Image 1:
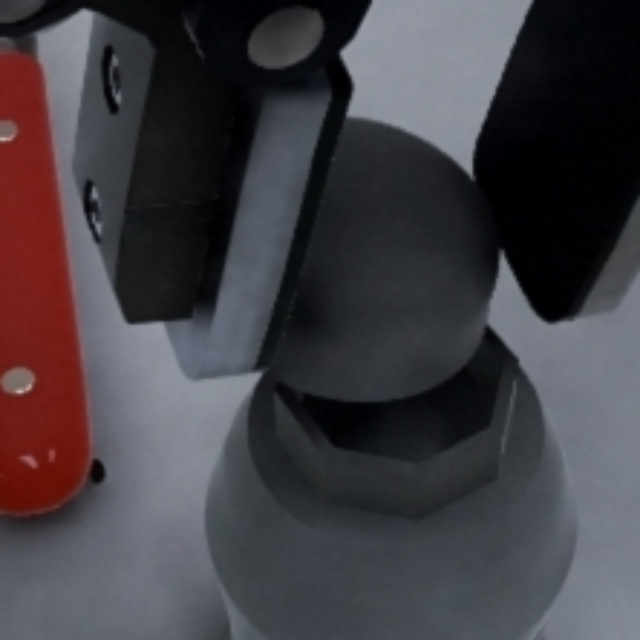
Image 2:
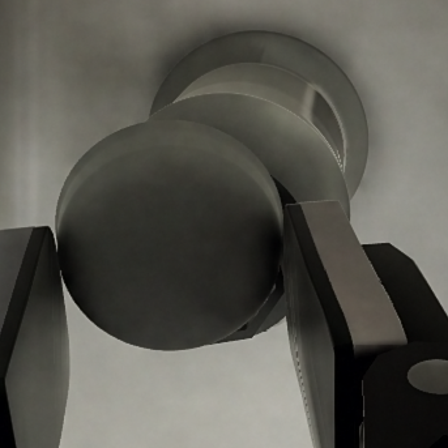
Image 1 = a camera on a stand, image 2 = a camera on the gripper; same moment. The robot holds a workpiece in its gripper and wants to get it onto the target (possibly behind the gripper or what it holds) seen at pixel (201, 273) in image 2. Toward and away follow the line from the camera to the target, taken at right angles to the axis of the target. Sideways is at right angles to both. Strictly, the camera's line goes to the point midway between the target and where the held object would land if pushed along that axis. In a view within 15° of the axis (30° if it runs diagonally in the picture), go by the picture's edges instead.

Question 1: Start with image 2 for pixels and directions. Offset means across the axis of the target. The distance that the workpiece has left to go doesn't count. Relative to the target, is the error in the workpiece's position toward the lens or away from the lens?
Toward the lens
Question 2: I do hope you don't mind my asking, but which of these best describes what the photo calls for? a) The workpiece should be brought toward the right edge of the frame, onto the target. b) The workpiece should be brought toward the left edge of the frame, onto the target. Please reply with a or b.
a
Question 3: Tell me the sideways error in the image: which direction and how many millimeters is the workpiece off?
Left, 6.4 mm
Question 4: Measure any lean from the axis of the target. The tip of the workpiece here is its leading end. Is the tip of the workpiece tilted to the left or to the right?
The tip is tilted to the left.
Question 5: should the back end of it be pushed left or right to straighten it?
left
